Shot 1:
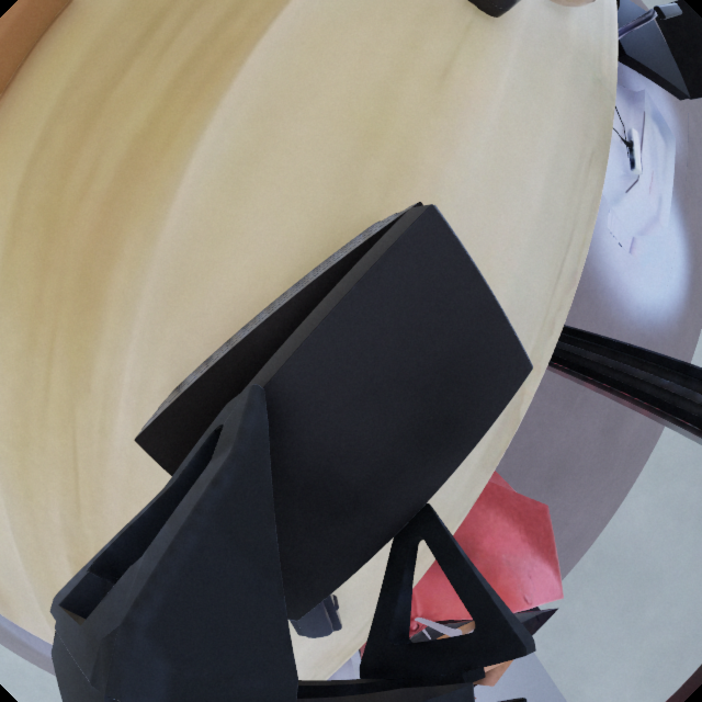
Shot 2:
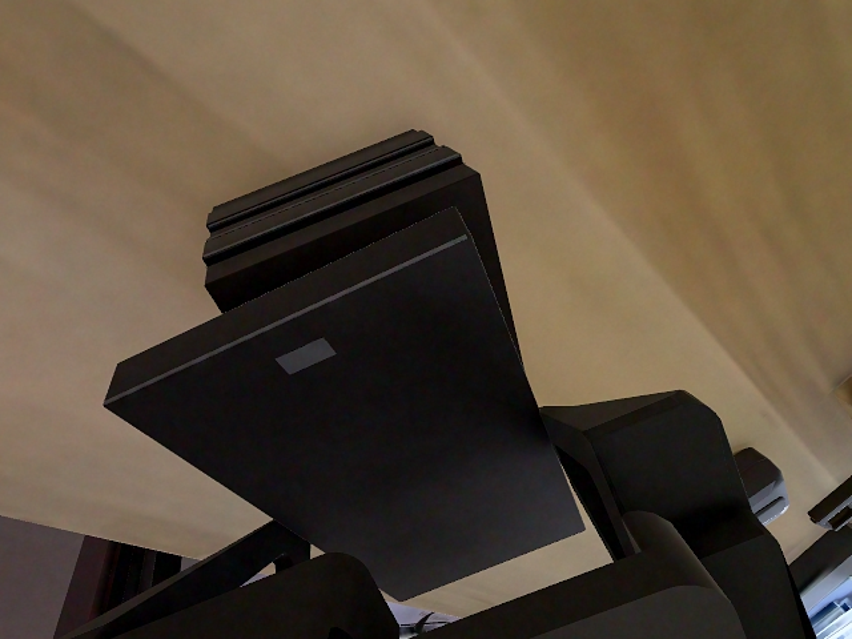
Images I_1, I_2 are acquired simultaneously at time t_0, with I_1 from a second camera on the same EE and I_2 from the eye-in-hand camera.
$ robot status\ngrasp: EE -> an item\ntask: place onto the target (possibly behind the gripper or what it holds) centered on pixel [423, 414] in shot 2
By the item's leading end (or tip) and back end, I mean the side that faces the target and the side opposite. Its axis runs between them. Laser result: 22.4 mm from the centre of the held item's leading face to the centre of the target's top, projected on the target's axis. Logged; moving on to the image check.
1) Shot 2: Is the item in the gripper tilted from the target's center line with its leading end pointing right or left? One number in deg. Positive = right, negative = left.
8
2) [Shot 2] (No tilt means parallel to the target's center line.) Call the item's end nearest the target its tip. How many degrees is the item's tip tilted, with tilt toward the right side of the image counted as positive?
8°
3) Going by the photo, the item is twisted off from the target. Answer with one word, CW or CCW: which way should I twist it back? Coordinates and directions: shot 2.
CW
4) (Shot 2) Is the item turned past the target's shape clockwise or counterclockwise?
counterclockwise
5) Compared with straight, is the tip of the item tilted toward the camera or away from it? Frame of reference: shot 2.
The tip is tilted 9° toward the camera.
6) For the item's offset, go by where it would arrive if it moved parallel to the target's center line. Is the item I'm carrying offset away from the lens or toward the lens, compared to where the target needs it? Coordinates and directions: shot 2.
It's offset toward the lens.
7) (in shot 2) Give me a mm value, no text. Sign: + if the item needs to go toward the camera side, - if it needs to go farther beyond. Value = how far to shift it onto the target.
-7
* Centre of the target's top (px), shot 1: (329, 403)
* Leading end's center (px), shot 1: (337, 454)
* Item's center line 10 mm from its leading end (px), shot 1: (347, 469)
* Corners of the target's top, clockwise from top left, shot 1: (132, 440), (421, 199), (515, 358), (263, 549)
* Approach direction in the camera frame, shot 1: [-0.19, -0.24, 0.95]
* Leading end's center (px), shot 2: (413, 452)
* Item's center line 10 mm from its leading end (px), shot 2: (419, 478)
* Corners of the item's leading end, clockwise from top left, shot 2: (115, 362), (454, 203), (573, 501), (394, 572)
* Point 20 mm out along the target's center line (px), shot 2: (440, 450)
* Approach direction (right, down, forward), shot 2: [-0.31, -0.48, 0.82]
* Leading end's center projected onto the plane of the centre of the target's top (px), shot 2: (396, 411)
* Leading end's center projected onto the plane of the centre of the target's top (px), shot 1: (329, 427)
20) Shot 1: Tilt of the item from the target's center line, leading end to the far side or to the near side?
Near side
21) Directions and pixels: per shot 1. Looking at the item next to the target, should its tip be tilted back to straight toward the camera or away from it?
Its tip should be tilted back away from the camera.
